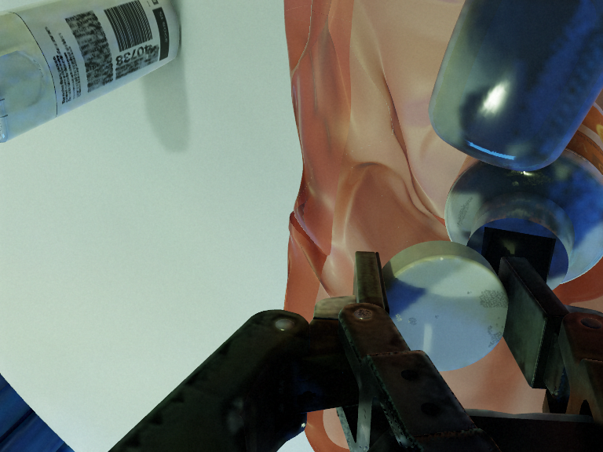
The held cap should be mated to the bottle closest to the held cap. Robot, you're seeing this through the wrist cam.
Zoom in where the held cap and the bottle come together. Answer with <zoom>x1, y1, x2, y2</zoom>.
<zoom>253, 70, 603, 420</zoom>
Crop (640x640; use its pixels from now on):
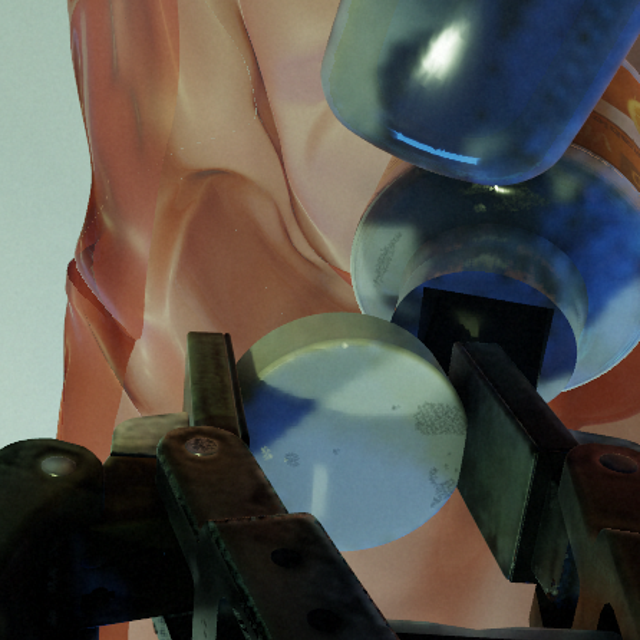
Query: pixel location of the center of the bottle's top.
(478, 347)
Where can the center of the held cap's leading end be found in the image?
(333, 417)
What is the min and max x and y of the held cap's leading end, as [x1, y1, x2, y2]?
[218, 312, 450, 514]
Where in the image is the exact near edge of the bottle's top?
(505, 274)
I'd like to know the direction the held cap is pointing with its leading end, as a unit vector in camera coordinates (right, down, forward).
[0.06, -0.36, 0.93]
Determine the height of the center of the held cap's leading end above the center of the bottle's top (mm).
20.8 mm
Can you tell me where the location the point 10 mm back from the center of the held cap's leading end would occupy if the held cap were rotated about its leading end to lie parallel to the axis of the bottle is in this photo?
(318, 455)
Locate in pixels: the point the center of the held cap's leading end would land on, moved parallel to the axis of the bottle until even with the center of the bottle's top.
(360, 349)
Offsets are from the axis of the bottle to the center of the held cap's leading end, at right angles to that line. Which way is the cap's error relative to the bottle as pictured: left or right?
Left
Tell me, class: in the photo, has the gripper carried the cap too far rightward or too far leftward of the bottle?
It has carried it too far leftward.
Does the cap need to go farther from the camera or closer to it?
Closer to the camera, by 8.3 mm.
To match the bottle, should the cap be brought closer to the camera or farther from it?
Closer
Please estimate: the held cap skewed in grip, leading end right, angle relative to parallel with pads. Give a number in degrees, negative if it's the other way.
0
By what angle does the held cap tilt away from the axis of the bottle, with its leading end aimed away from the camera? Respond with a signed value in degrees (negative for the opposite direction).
16
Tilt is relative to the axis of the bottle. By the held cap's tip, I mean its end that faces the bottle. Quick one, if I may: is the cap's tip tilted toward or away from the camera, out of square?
Away
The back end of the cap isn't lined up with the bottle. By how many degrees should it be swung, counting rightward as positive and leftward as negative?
-21°
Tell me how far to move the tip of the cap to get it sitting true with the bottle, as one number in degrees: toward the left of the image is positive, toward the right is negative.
-21°
